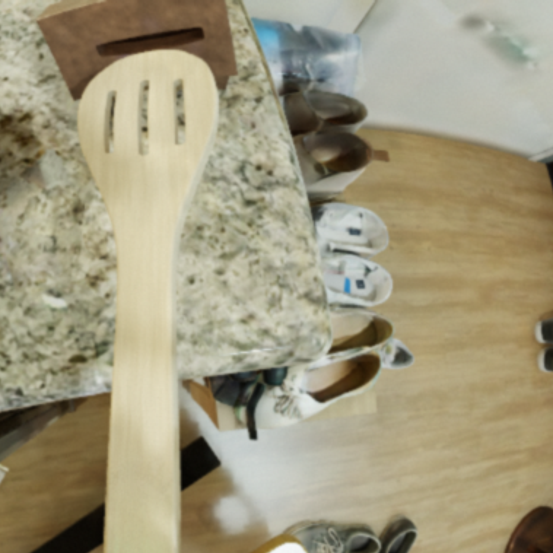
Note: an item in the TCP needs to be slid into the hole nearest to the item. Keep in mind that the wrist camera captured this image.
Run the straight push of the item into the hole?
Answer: No. Swing the item's rear end 6.7 degrees to the left and 11.2 degrees toward the viewer, pivoting on its leading end. Move the item 1 mm to the left and 5 mm away from the viewer. Then push it straight in.

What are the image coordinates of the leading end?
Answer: (149, 55)

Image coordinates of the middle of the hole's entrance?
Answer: (149, 42)

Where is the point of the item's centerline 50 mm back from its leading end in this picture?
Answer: (147, 119)

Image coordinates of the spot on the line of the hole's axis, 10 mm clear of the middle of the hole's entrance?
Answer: (148, 48)

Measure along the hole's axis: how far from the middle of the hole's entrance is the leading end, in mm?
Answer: 31 mm

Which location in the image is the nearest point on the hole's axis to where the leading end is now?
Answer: (144, 63)

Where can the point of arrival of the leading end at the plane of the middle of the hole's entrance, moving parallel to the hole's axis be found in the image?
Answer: (154, 35)
